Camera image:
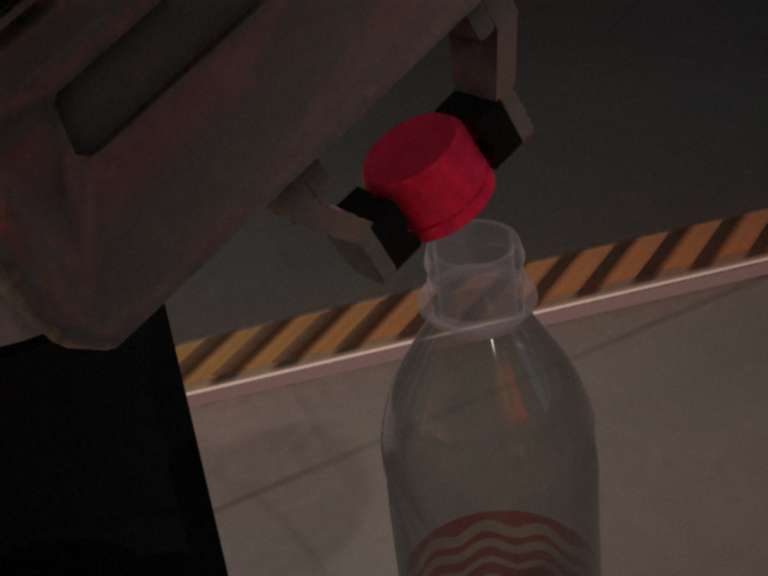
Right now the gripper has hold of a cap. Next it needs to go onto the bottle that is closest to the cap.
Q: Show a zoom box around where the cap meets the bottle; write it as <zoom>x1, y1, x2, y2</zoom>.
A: <zoom>300, 50, 580, 330</zoom>
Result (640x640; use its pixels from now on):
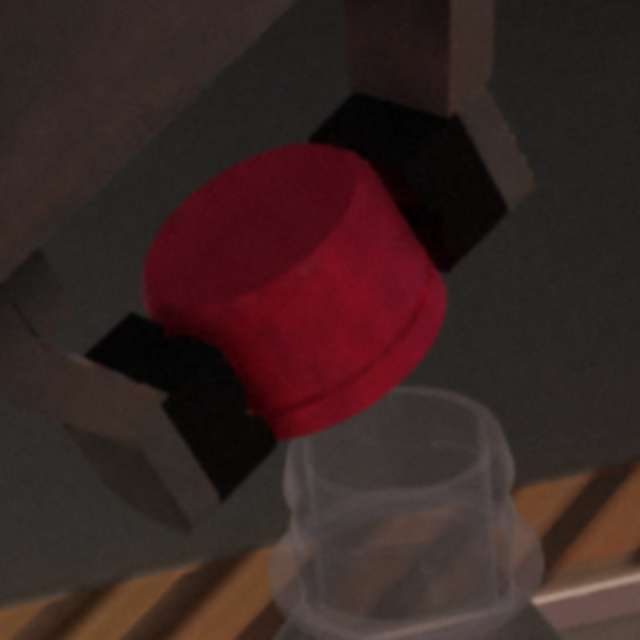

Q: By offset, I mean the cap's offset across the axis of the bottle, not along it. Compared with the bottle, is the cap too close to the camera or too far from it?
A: Too far

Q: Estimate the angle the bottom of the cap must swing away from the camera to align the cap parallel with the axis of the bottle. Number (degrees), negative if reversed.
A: -5.5

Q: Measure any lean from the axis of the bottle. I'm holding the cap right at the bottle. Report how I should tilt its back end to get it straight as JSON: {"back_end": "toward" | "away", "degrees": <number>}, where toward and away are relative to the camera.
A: {"back_end": "away", "degrees": 5.5}

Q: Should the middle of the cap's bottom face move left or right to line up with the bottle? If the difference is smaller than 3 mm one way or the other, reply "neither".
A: right

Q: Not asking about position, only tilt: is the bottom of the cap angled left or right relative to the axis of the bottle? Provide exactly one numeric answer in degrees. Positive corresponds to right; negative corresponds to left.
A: 22.3
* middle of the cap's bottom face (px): (325, 345)
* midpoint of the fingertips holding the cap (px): (336, 357)
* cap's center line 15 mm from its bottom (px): (266, 251)
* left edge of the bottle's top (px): (286, 451)
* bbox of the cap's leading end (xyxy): [209, 254, 446, 440]
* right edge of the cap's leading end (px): (446, 292)
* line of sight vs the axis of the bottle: 57.9°
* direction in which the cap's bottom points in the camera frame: [0.47, 0.68, 0.56]
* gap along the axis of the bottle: 11.3 mm
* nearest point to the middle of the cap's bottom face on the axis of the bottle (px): (388, 358)
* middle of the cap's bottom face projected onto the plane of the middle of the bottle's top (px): (333, 427)
